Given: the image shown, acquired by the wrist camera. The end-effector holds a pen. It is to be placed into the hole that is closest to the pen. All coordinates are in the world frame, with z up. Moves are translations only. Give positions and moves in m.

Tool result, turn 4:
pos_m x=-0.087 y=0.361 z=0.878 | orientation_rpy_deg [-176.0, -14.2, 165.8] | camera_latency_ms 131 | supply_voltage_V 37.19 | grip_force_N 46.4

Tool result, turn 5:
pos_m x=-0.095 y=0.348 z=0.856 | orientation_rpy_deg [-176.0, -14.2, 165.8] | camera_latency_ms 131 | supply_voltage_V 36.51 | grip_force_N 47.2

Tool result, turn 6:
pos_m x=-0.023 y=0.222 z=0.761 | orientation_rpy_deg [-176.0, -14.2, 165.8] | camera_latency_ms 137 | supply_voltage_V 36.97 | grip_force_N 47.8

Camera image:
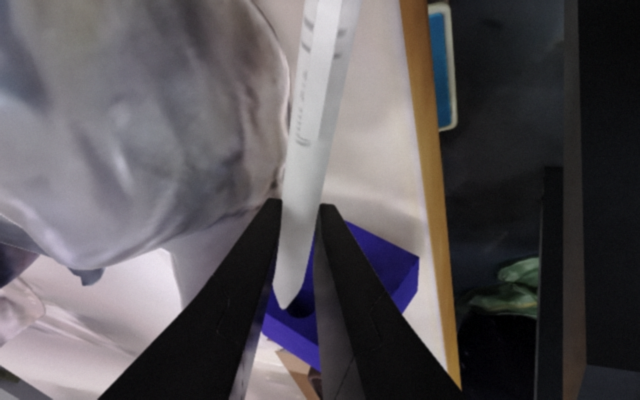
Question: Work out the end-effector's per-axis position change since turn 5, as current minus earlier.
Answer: x=0.072 y=-0.126 z=-0.095
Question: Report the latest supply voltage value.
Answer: 36.97 V
